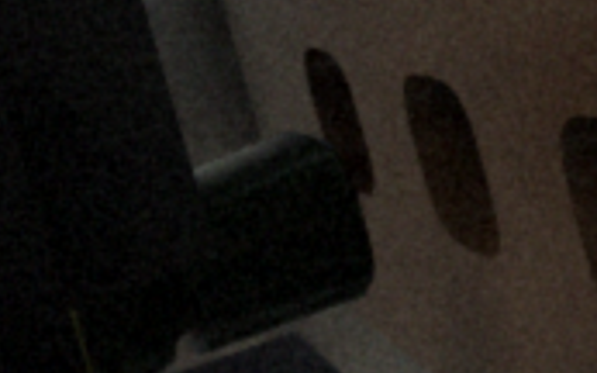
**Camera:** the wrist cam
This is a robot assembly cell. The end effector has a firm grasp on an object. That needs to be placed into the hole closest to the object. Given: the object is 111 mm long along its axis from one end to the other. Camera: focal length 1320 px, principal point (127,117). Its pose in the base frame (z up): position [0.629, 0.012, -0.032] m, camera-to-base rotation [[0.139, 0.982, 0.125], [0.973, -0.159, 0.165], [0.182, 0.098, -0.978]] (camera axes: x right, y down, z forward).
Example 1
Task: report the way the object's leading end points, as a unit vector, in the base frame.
[-0.15, 0.98, -0.12]
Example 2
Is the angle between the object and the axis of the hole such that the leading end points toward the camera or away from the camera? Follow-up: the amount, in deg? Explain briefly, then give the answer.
If it were straight, the object would be seen about 75° from end-on
It's seen about 68° from end-on
Its rear end leans 75 - 68 = 7° toward the camera, so its leading end points away from the camera
Answer: Away, 7 degrees
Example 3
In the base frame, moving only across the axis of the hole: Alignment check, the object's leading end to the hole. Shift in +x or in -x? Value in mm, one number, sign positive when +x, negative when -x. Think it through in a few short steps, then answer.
Move down in the image ≈ -0.4 mm, along [0.95, 0.16, 0.27]
Move away from the camera ≈ 1.7 mm, along [0.26, 0.04, -0.96]
x: -0.4 × 0.95 + 1.7 × 0.26 = 0.1 mm
Answer: 0.1
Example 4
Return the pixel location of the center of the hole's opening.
(449,164)
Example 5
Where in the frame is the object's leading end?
(334,209)
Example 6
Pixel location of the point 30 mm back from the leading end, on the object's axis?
(128,288)
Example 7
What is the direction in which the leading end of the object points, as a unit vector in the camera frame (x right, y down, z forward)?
[0.91, -0.31, 0.26]
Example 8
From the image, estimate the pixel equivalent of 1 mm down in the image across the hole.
7.4
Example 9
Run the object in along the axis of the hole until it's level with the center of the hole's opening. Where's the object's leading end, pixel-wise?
(455,165)
